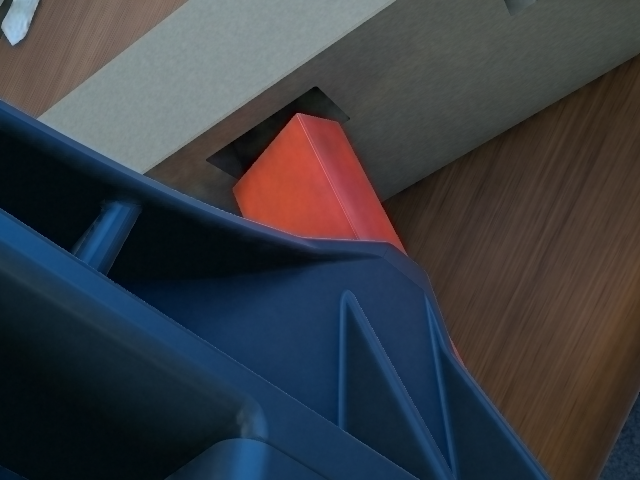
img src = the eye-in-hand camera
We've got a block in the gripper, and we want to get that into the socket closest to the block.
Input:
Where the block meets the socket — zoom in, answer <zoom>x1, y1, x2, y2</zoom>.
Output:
<zoom>150, 30, 400, 280</zoom>
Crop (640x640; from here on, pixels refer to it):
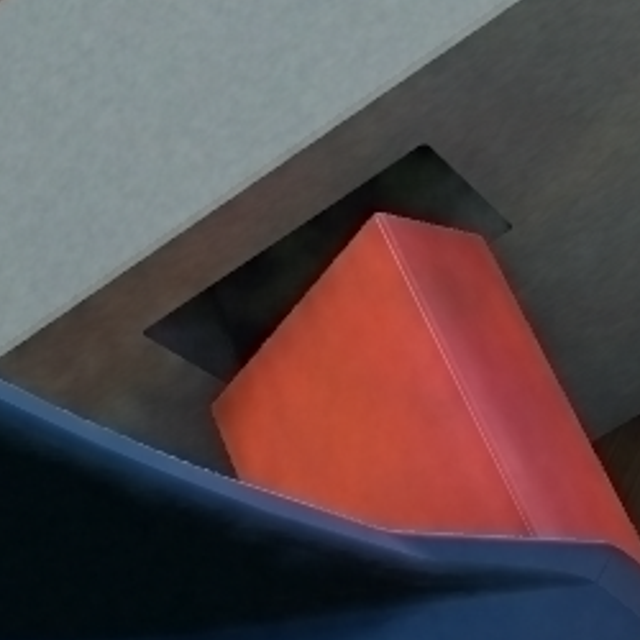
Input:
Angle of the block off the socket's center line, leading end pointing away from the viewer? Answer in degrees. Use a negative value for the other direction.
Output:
-1
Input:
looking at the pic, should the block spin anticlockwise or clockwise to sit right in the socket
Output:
clockwise
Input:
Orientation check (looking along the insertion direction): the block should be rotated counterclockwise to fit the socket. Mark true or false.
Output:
False
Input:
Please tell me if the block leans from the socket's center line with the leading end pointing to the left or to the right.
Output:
left
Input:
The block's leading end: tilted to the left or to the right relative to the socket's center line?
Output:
left
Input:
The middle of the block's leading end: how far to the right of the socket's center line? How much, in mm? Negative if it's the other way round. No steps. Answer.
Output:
-0.3
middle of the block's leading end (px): (342, 321)
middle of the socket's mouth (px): (329, 279)
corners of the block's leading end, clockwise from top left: (375, 207), (483, 232), (313, 418), (207, 406)
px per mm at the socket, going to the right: 10.5
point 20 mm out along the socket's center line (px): (393, 451)
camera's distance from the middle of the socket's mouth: 16.0 cm
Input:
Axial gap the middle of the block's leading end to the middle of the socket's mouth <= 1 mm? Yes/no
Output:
no
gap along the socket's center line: 5.2 mm
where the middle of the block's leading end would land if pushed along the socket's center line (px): (326, 278)
